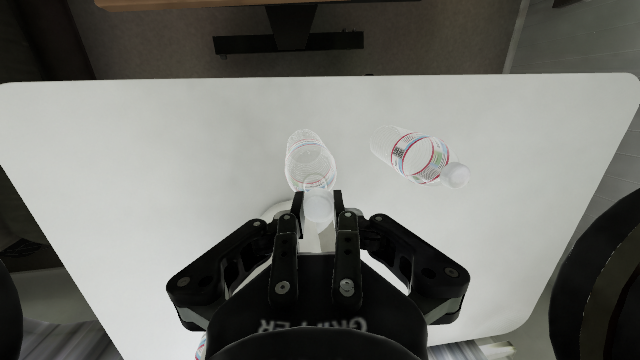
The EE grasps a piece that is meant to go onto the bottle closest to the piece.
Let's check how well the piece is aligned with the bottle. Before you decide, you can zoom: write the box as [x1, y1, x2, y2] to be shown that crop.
[270, 160, 370, 260]
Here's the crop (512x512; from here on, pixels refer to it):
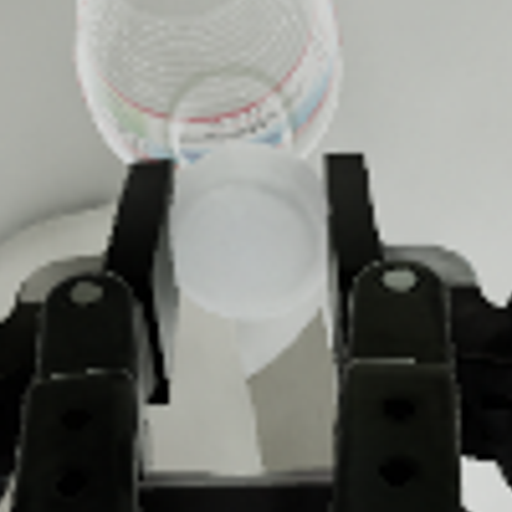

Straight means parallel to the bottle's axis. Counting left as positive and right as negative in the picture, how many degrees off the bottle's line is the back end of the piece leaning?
7.6°

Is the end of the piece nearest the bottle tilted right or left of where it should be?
right

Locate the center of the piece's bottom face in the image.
[249, 216]

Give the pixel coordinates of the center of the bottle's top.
[235, 150]

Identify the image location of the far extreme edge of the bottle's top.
[248, 200]

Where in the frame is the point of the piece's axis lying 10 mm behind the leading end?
[249, 248]

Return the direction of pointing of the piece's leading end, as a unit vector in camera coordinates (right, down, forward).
[0.00, -0.42, 0.91]

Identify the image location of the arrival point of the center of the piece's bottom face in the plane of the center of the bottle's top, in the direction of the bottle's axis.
[232, 151]
